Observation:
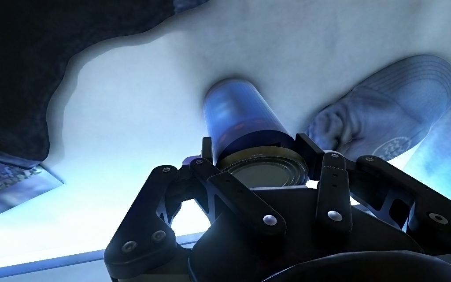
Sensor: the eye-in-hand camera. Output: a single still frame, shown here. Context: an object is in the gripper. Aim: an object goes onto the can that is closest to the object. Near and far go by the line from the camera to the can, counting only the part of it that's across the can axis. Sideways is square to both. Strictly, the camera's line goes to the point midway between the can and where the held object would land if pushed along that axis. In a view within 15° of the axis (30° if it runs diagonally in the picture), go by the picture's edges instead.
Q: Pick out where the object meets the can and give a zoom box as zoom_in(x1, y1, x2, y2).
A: zoom_in(180, 90, 340, 250)
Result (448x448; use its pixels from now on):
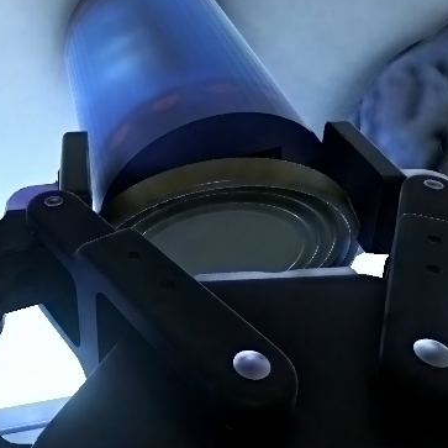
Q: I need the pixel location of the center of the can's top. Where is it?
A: (217, 212)
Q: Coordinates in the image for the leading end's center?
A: (215, 245)
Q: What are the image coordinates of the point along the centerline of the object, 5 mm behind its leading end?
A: (219, 261)
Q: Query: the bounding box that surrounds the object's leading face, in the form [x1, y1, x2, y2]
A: [81, 156, 352, 308]
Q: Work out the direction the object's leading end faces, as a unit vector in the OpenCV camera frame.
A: [-0.07, -0.73, 0.68]
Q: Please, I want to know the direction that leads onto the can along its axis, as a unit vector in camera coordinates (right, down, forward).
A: [-0.18, -0.61, 0.77]
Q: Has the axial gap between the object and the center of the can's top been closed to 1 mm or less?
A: No
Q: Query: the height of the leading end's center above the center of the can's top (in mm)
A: 15 mm
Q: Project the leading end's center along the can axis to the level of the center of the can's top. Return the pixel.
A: (200, 208)
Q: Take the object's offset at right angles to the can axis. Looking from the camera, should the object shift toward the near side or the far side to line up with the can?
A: Far side
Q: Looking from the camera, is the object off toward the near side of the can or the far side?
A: Near side
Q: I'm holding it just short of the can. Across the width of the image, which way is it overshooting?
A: To the left.
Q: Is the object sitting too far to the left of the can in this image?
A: Yes
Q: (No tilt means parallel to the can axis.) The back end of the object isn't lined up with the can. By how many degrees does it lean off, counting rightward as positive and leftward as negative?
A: -9°
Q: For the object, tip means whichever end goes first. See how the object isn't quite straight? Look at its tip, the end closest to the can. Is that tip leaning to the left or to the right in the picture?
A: Right
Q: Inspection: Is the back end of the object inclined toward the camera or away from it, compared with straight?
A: The back end is inclined 6° away from the camera.
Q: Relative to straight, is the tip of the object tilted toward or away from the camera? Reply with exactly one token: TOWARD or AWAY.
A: TOWARD
